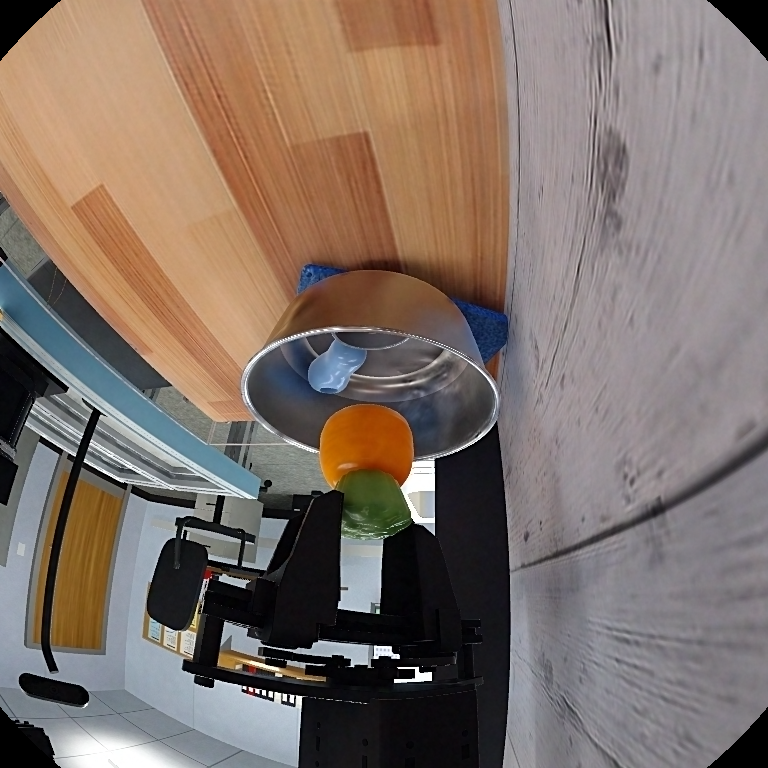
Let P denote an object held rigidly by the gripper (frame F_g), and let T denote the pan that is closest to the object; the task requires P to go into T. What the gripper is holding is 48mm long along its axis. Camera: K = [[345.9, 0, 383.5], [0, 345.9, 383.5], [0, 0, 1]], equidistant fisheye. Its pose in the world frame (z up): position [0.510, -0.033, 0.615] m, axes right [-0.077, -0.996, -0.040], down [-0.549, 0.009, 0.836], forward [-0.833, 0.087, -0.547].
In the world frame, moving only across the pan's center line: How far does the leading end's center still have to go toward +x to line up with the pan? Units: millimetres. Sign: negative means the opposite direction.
0.9
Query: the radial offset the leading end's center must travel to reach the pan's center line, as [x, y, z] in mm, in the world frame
[0.9, -0.5, 0.0]
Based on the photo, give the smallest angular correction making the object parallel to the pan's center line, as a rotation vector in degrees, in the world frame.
[-5, -13, 0]
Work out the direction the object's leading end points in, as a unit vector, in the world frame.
[-0.23, 0.09, -0.97]
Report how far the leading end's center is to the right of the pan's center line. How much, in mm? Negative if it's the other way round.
-0.4
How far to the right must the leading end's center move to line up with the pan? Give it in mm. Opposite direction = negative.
0.4
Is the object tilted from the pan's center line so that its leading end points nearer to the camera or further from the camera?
further
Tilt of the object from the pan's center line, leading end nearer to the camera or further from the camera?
further
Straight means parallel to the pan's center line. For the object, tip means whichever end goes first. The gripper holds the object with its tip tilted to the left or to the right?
The tip is tilted to the left.
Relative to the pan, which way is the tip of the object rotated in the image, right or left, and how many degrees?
Left, 3 degrees
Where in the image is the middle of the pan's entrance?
[368, 416]
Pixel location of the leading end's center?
[366, 429]
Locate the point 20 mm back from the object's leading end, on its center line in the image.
[366, 467]
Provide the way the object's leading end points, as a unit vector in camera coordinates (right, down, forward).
[-0.03, -0.68, 0.73]
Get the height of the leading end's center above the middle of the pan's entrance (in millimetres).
5.9 mm
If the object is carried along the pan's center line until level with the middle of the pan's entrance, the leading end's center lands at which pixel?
[367, 417]
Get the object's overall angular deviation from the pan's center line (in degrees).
14°
